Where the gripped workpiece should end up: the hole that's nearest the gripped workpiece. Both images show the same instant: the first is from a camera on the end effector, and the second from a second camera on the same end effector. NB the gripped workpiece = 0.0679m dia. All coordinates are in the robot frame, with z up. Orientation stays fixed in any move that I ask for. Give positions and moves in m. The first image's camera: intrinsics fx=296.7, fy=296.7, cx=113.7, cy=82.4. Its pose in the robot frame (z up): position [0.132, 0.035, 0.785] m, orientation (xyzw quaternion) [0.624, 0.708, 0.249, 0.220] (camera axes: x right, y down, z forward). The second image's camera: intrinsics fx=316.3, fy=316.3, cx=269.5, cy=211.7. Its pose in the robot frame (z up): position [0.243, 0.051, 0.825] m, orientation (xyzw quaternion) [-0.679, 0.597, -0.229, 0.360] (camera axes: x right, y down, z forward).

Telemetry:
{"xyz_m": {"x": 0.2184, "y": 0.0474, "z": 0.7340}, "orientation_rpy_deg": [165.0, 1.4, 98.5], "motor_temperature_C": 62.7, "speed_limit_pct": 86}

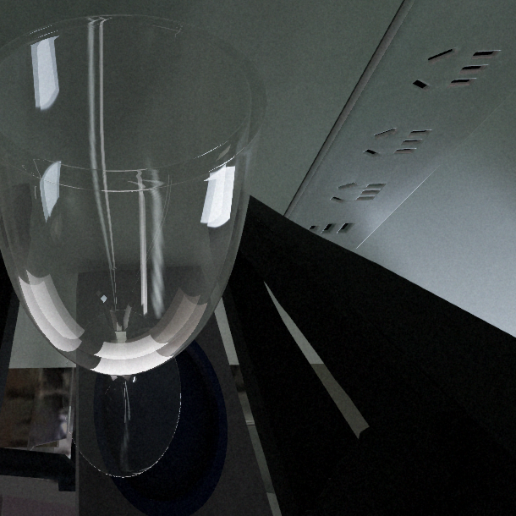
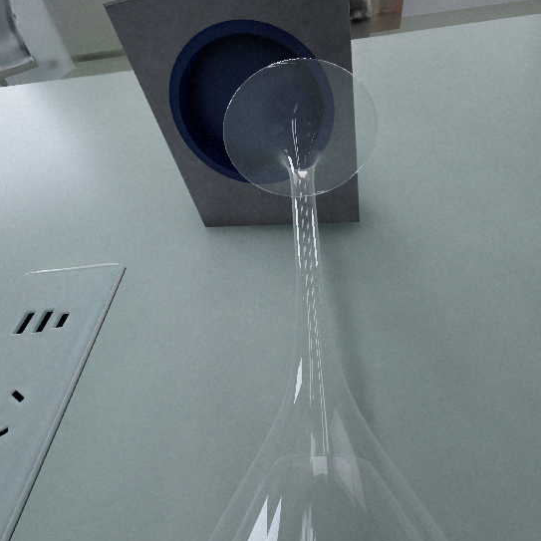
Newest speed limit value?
86%
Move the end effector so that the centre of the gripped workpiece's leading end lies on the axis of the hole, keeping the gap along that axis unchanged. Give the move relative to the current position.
{"x": 0.0000, "y": 0.0237, "z": 0.0075}
